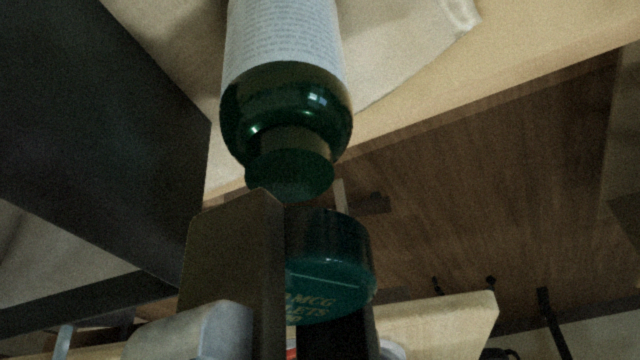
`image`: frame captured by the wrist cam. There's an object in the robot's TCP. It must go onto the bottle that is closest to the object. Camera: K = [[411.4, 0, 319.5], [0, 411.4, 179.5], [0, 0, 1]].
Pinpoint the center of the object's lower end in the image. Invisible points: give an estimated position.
[293, 247]
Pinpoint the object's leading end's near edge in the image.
[292, 204]
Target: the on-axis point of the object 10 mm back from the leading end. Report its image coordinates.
[295, 284]
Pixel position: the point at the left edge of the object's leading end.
[216, 252]
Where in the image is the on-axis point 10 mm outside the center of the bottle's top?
[290, 202]
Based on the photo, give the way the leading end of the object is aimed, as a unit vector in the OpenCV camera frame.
[-0.08, -0.79, 0.61]
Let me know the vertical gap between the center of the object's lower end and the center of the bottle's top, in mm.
34.2 mm
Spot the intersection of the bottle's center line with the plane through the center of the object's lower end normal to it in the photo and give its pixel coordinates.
[293, 272]
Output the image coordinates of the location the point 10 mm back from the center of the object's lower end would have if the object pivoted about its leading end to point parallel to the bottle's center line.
[295, 284]
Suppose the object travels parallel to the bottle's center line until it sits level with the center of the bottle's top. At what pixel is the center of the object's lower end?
[289, 148]
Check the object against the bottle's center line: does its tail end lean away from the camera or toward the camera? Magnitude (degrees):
toward, 1°
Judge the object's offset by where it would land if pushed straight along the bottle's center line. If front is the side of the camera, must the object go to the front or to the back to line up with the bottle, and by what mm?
To the back, 14.9 mm.
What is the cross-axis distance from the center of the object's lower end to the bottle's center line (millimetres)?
14.9 mm
